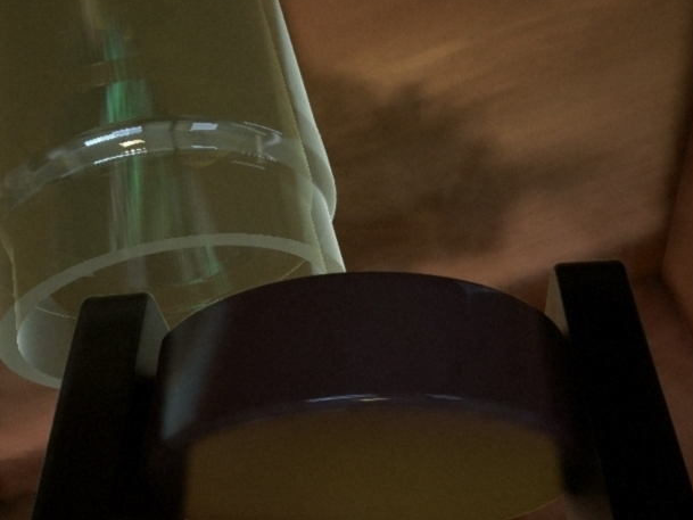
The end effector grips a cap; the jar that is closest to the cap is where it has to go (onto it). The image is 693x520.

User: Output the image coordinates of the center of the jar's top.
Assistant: (183, 327)
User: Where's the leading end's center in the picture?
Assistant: (361, 377)
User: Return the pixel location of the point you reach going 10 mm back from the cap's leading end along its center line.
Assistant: (364, 469)
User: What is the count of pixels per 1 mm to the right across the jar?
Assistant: 9.1
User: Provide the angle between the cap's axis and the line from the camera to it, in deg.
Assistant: 66 degrees
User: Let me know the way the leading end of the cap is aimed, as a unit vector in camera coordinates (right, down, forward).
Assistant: [-0.04, -0.83, 0.56]
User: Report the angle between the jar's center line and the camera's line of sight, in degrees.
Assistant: 65 degrees
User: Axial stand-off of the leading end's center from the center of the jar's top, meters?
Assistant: 0.0109 m
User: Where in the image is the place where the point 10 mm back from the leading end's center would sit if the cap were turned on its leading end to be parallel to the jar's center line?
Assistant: (385, 468)
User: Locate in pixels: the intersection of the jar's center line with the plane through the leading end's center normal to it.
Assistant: (198, 419)
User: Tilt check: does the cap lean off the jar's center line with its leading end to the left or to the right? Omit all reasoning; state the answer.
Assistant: Right
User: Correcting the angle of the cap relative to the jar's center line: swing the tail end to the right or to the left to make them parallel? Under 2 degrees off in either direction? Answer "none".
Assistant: Right
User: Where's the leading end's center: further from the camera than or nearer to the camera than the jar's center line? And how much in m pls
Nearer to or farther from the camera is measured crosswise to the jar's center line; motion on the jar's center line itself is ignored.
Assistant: Nearer, 0.0008 m
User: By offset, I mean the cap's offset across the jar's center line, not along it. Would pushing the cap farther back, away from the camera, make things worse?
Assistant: No
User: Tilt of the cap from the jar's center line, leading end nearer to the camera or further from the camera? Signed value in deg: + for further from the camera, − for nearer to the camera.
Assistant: +5
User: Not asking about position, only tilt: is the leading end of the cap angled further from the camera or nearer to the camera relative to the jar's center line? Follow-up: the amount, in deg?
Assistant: Further, 5 degrees
